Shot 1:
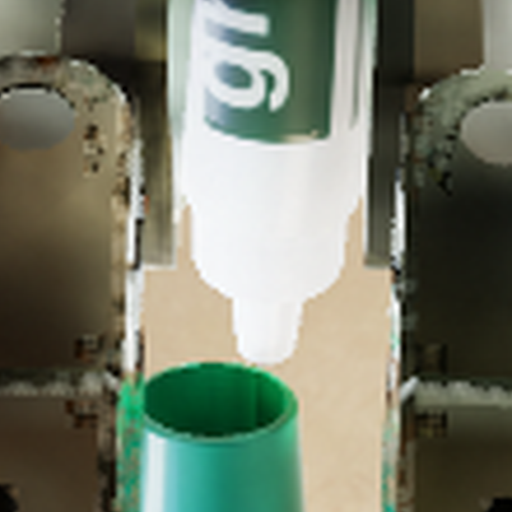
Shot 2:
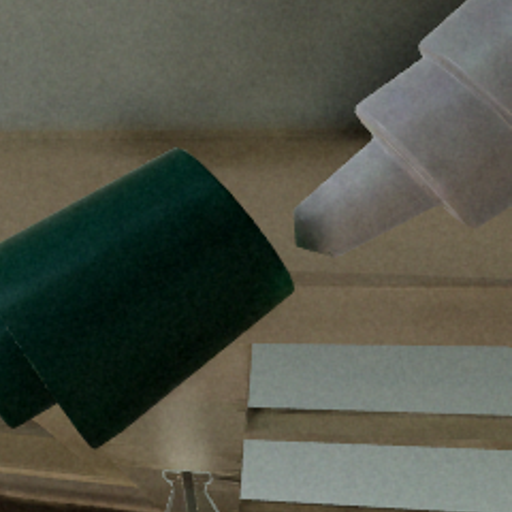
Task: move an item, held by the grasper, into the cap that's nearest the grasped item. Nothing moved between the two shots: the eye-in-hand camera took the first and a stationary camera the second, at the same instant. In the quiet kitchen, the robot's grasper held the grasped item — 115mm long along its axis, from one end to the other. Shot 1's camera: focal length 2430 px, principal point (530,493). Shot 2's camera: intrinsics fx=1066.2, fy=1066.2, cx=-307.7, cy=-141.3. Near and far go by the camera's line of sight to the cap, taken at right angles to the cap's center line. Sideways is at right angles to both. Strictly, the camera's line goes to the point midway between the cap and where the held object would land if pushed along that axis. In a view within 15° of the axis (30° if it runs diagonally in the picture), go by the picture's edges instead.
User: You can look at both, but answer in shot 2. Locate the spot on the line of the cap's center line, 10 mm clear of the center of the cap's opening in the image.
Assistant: (324,156)
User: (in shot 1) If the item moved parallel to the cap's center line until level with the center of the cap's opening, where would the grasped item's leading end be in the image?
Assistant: (264,390)
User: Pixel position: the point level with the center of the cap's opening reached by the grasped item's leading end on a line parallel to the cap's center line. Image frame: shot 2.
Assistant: (269,263)
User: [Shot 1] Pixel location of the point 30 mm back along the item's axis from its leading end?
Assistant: (275,89)
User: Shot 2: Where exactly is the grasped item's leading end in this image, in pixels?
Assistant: (295,246)
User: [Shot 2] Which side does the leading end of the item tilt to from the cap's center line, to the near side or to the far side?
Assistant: Far side
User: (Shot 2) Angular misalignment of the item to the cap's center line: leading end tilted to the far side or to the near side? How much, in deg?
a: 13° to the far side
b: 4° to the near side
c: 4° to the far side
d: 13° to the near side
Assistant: a
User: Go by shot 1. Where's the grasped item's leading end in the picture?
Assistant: (265,362)
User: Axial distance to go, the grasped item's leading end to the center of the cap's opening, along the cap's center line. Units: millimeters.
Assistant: 2.9 mm
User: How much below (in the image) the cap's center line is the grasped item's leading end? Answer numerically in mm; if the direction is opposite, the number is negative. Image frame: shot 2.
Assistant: 4.7
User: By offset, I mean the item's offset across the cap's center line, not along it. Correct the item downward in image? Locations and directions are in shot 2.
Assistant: No
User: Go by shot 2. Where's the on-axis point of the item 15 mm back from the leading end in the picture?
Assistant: (438,148)
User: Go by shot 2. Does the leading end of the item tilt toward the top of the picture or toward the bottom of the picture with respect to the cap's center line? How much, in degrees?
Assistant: Down, 1°
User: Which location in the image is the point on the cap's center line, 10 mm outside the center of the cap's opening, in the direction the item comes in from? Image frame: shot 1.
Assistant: (214,301)
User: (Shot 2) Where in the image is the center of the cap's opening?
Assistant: (233,216)
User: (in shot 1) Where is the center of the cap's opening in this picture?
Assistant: (214,400)
